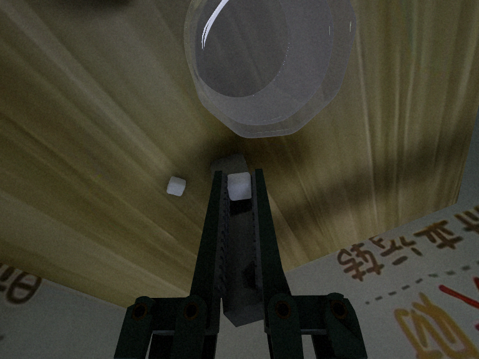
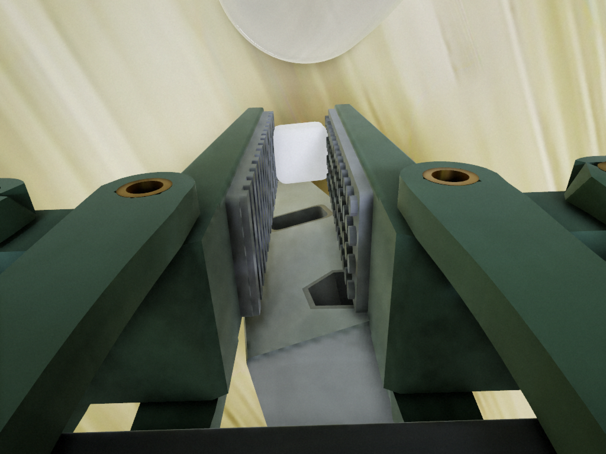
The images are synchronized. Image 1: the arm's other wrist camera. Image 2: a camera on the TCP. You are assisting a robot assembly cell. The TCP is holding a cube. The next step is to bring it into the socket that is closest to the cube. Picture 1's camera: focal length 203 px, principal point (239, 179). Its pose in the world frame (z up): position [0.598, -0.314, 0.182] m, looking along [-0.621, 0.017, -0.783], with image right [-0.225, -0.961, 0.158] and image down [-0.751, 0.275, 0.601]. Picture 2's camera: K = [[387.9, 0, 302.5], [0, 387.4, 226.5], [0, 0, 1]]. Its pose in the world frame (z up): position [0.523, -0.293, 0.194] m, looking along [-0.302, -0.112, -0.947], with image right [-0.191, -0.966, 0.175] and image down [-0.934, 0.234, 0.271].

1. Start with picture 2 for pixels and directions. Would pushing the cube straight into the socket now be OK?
No. Tilt the cube's back end 8° to the left and 6° away from the viewer, pivoting on its leading end. Turn it 5° anticlockwise, as seen from its back end. Move the cube 4.6 mm to the left and 2.0 mm away from the viewer. Then slide it straight in.
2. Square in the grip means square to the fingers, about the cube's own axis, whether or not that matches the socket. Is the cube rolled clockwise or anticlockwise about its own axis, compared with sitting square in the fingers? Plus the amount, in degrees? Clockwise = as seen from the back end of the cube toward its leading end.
anticlockwise, 6°
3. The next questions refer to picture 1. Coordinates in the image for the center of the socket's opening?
(239, 205)
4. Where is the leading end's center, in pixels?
(241, 194)
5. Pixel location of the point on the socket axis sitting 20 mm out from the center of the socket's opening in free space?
(232, 186)
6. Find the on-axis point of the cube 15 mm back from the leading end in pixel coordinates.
(238, 179)
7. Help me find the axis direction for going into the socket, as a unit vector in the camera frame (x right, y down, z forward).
[0.26, 0.74, 0.62]
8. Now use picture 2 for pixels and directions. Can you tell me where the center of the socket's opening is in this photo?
(297, 217)
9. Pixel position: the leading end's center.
(302, 178)
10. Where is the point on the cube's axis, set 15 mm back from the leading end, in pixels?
(298, 129)
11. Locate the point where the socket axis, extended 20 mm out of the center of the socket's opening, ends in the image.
(282, 157)
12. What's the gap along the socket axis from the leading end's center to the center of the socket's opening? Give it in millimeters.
12.6 mm
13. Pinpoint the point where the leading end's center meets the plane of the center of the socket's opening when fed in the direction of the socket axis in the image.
(311, 215)
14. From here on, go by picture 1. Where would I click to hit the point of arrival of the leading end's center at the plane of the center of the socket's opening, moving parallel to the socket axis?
(245, 205)
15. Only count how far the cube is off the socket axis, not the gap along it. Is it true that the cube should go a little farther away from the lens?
Yes
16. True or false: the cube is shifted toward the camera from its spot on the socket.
True
